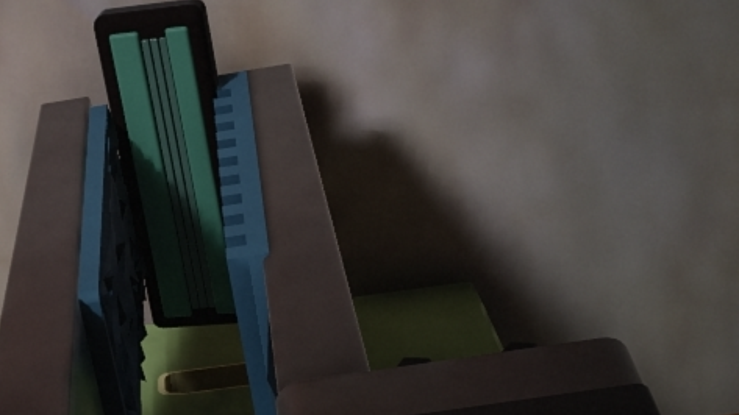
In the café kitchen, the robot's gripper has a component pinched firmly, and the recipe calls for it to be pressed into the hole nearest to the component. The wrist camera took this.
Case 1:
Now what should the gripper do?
Tilt the component's tail end 4° to the far side, pivoting on its leading end. Twist it 11° counterclockwise, as seen from its tail end. Move the component 0.6 mm right and 1.8 mm to the near side. Then push it straight in.
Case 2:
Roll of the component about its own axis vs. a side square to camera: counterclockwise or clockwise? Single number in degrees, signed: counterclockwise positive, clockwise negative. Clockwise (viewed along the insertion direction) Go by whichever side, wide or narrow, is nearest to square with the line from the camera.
-14
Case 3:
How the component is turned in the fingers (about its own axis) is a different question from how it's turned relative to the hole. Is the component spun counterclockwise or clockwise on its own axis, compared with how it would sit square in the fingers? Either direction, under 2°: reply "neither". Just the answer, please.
Clockwise
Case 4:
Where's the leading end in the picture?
(206, 319)
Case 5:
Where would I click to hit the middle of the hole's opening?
(219, 377)
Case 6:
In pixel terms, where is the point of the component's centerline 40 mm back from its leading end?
(147, 6)
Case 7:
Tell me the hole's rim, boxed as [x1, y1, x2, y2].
[164, 361, 275, 392]
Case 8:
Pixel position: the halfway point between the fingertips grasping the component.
(181, 174)
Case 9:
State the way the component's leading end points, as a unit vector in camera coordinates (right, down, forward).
[0.18, 0.90, 0.39]
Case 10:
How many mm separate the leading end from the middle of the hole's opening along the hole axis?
7.0 mm
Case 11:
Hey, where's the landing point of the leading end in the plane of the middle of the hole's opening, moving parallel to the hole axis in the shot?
(214, 371)
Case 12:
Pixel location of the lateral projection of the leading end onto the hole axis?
(211, 325)
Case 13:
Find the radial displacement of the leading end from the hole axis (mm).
1.9 mm
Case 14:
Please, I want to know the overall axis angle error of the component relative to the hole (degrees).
4°
